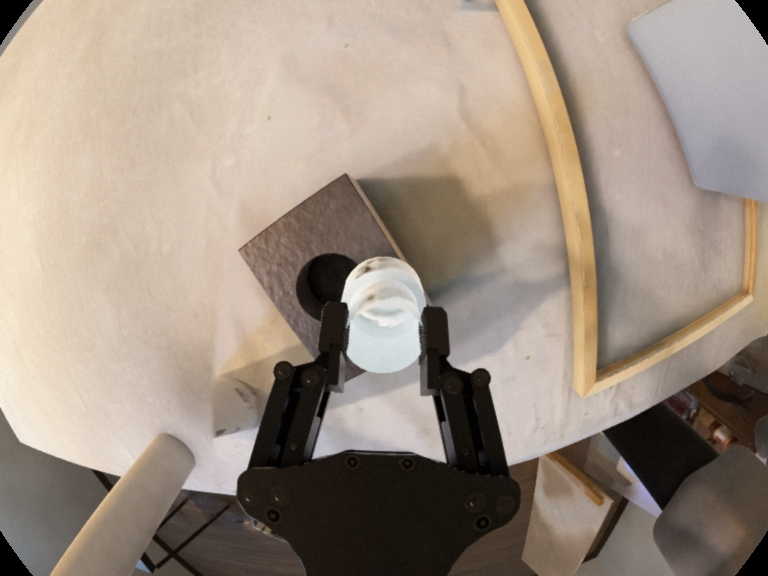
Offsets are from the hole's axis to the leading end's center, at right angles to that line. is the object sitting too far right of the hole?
yes
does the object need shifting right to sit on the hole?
no
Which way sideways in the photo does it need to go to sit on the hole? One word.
left
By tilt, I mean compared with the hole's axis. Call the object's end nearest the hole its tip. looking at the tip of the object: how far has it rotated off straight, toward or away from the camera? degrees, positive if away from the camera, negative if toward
-8°
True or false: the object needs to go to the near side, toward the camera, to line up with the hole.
False
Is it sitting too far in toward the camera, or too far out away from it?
Too far in toward the camera
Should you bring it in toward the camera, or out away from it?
Out away from it
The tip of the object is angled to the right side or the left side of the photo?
It is angled to the left side.
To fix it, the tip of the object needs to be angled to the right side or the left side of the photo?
It needs to be angled to the right side.
